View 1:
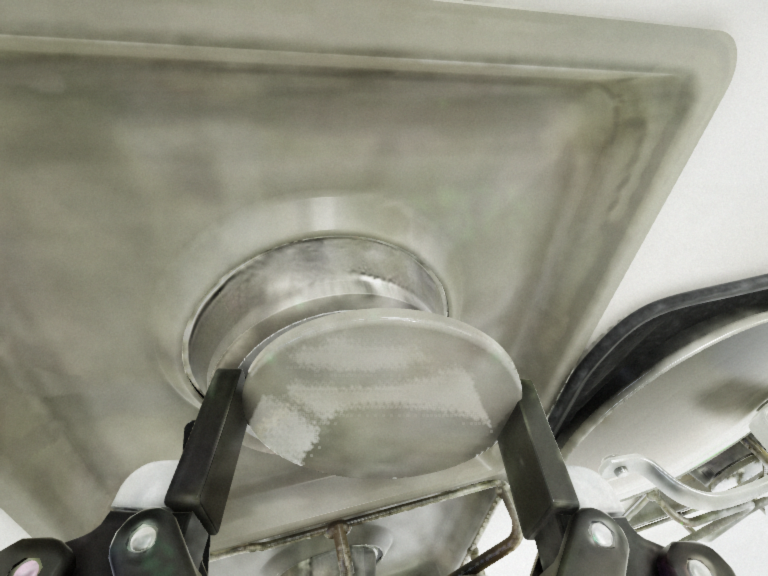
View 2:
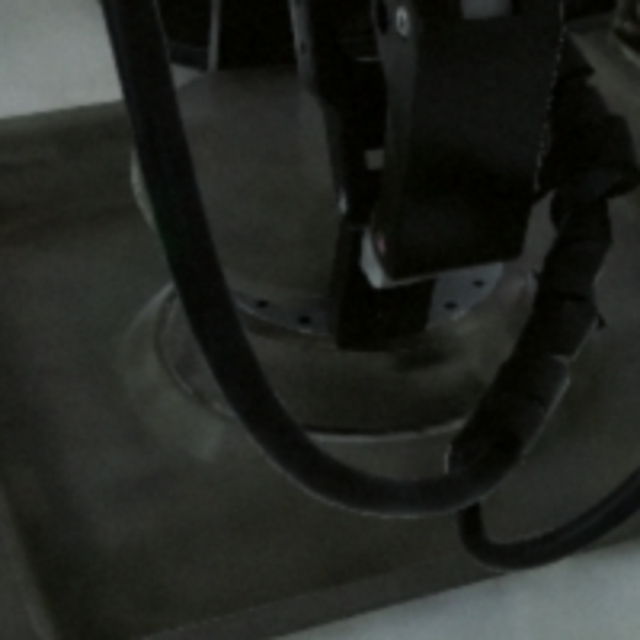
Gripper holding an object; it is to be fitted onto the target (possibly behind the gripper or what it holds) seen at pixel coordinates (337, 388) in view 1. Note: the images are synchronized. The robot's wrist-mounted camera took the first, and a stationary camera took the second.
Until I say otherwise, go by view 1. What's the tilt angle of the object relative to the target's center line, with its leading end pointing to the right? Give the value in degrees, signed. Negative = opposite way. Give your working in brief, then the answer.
Leading end at (382, 404)
10 mm back along its center line: (383, 434)
If it were straight, that would be at (392, 432)
The difference has a component of 9.3 px to the left
At about 3.51 px/mm, that's 9.3 / 3.51 = 2.6 mm
Its back end leans asin(2.6 / 10) = 15° that way, so its leading end points to the right
=> 15
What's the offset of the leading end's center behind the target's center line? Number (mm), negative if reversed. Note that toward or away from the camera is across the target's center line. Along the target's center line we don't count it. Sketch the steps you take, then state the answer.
View 1: leading end at (382, 404), target at (337, 388)
View 2: leading end at (312, 184), target at (360, 256)
Let g be the gap along the axis, d the offset away from view 1's camera, and s the offset to the right in view 1
s ≈ 12.3 mm
In view 1 it looks 8.3 mm out along the axis: 0.79 g + 0.61 d - 0.03 s = 8.3
In view 2 it looks -10.7 mm across the axis (right is positive): 0.84 d - 0.54 s = -10.7
Solving: g = 14.7 mm, d = -4.8 mm
=> -4.8
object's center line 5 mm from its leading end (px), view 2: (314, 168)
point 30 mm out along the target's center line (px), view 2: (357, 140)
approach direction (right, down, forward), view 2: [-0.05, 0.78, 0.63]
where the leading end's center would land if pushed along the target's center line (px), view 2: (314, 239)
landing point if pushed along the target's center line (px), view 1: (370, 368)
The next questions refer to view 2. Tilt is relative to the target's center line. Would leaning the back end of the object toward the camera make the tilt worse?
Yes
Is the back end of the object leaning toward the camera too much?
Yes
